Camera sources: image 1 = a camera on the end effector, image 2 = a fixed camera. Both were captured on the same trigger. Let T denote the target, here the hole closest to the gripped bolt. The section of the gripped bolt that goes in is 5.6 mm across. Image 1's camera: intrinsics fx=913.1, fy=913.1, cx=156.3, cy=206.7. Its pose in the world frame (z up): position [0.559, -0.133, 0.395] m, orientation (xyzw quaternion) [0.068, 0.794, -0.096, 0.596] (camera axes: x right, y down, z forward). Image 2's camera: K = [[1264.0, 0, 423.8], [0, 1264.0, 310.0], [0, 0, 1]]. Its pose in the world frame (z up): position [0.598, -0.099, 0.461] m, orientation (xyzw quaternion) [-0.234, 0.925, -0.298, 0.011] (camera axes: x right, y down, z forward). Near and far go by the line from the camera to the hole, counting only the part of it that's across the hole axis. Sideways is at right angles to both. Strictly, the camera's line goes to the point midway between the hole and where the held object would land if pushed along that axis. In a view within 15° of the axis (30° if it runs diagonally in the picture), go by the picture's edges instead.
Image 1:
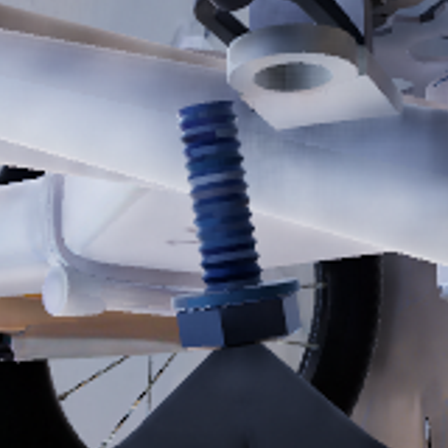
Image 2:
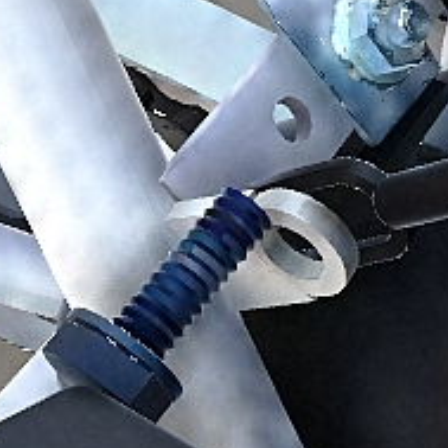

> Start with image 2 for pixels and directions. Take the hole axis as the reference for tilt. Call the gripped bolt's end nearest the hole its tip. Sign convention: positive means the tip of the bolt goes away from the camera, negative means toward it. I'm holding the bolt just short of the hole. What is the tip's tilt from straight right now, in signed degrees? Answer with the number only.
-14
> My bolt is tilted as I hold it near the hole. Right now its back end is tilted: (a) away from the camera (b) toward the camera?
a
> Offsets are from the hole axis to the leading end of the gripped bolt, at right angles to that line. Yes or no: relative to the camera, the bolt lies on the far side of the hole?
No
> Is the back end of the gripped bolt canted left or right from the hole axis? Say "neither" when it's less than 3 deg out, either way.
neither
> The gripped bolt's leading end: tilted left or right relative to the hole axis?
right
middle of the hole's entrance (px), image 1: [292, 77]
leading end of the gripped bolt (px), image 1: [205, 107]
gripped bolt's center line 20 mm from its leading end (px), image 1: [239, 320]
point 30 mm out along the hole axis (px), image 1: [296, 408]
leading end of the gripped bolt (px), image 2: [246, 208]
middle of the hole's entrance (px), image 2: [291, 253]
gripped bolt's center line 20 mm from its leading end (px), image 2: [107, 376]
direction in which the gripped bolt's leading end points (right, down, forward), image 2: [0.55, -0.76, 0.35]
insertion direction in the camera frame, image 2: [0.44, -0.70, 0.56]
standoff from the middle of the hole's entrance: 2.6 mm
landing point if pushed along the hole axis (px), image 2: [261, 190]
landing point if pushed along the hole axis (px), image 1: [205, 81]
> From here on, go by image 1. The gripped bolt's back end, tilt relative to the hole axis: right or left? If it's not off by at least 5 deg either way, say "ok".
right
